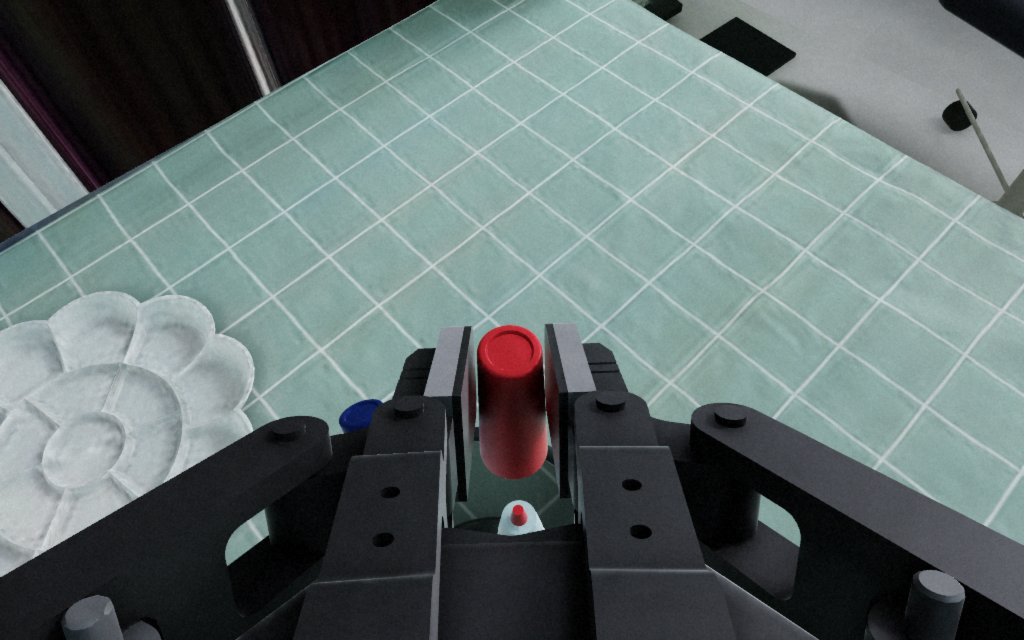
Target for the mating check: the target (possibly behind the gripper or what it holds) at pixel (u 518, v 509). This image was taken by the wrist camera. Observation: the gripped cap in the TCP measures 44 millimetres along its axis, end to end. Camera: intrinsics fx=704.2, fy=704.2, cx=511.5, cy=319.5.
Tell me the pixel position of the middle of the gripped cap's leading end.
[513, 448]
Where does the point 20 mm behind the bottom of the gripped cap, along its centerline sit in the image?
[512, 408]
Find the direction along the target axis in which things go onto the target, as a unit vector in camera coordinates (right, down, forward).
[0.04, 0.54, 0.84]
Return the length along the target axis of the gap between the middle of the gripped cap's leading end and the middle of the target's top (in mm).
24
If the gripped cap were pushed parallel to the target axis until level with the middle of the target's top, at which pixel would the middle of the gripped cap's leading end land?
[517, 480]
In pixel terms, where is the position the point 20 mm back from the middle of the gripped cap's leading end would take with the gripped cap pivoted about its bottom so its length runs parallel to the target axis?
[510, 414]
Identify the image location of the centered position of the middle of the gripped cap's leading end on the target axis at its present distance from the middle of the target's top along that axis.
[514, 479]
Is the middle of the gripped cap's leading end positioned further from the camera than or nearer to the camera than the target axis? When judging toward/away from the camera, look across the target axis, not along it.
Further
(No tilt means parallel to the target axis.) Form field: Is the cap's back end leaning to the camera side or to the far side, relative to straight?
The back end leans 3.8° to the far side.
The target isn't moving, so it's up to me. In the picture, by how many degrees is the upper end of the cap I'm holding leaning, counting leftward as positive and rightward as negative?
-1.7°
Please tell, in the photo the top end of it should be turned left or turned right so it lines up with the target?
left
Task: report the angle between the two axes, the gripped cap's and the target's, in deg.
4.2
